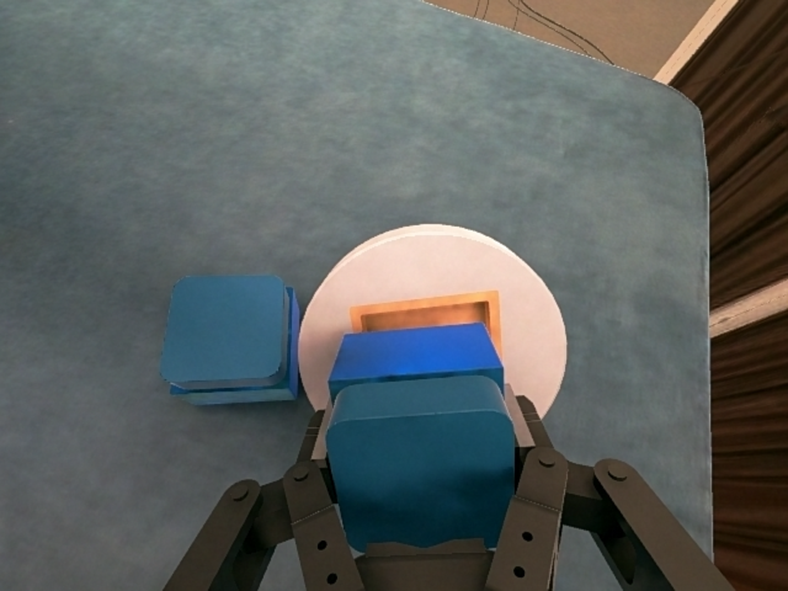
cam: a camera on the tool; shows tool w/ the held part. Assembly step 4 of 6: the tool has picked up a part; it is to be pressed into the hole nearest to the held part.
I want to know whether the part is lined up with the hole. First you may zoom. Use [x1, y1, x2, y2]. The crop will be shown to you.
[250, 241, 600, 591]
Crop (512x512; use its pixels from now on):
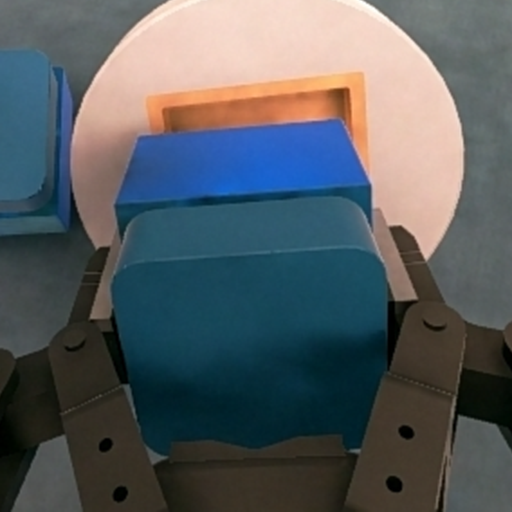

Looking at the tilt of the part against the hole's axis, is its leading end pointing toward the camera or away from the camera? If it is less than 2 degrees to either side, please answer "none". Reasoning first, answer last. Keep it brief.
If it were straight, the part would be seen about 33° from end-on
It's seen about 34° from end-on
Its tail end leans 34 - 33 = 1° away from the camera, so its leading end points toward the camera
Answer: none

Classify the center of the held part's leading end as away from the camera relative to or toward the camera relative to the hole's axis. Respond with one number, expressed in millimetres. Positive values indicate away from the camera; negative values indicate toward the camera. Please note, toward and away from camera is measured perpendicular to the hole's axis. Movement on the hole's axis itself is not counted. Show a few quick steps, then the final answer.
Leading end at (247, 215), hole at (264, 180)
Gap along the axis ≈ 20.6 mm
Pushed straight in, it lands at (246, 182)
Its miss has a component of 1.1 px away from the camera
Scale that way ≈ 2.51 px/mm
Offset = 1.1 / 2.51 = 0.4 mm
Answer: +0.4

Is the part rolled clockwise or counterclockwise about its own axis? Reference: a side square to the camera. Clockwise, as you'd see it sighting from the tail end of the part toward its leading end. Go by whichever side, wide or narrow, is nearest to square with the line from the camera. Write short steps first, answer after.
Across its leading end, its midline runs from (151, 222) to (346, 207)
Square to the camera, that would run from (150, 218) to (346, 211)
So it's rolled about 3° counterclockwise
Answer: Counterclockwise

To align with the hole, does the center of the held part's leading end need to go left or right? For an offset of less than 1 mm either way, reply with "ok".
Right

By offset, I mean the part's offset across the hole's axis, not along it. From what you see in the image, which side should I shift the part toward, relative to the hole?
The right

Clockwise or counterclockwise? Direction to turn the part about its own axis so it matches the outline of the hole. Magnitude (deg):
Counterclockwise, 1 degree

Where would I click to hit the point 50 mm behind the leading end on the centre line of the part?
(253, 336)

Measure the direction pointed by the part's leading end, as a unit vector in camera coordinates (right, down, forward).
[0.03, -0.35, 0.94]
